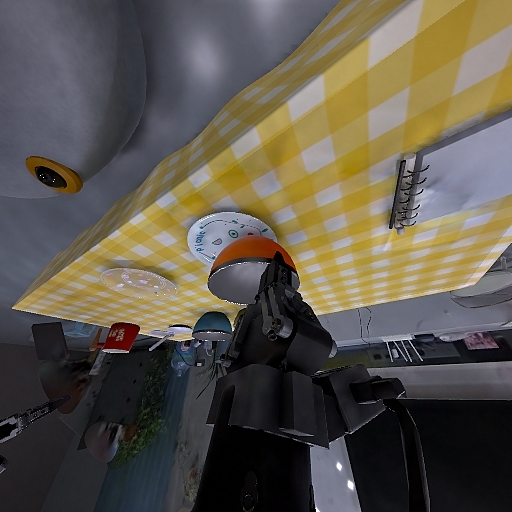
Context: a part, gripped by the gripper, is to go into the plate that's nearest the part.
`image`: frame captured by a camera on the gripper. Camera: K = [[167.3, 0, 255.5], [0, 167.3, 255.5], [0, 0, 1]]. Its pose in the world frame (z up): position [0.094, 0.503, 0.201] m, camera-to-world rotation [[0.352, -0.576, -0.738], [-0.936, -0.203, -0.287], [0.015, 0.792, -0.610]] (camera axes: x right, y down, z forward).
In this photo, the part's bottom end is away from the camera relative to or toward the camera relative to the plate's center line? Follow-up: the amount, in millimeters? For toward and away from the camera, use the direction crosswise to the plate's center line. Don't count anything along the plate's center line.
Can't tell exactly from this view: probably between 6.0 mm toward and 5.0 mm away. I'd look again from closer, or from another side.
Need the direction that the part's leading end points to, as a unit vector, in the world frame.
[0.00, 0.00, -1.00]
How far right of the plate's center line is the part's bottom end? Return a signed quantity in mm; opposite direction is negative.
32.1
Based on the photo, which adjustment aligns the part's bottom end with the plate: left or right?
left
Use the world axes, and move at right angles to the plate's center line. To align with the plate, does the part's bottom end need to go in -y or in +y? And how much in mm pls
+y, 30.1 mm
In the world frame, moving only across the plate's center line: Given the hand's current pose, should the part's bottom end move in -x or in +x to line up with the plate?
-x
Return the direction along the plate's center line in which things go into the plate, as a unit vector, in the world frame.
[0.00, 0.00, -1.00]
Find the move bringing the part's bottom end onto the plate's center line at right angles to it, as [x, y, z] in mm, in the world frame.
[-11.6, 30.1, 0.0]
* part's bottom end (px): (253, 249)
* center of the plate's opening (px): (233, 248)
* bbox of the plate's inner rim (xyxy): [192, 217, 272, 269]
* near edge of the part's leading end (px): (255, 234)
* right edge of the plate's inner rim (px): (272, 250)
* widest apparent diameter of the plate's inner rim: 80 px
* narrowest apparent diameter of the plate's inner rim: 52 px
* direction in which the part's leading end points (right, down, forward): [-0.02, -0.79, 0.61]
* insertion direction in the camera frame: [-0.02, -0.79, 0.61]
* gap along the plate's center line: 3.3 mm
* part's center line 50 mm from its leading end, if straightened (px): (253, 276)
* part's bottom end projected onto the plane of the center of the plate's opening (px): (253, 248)
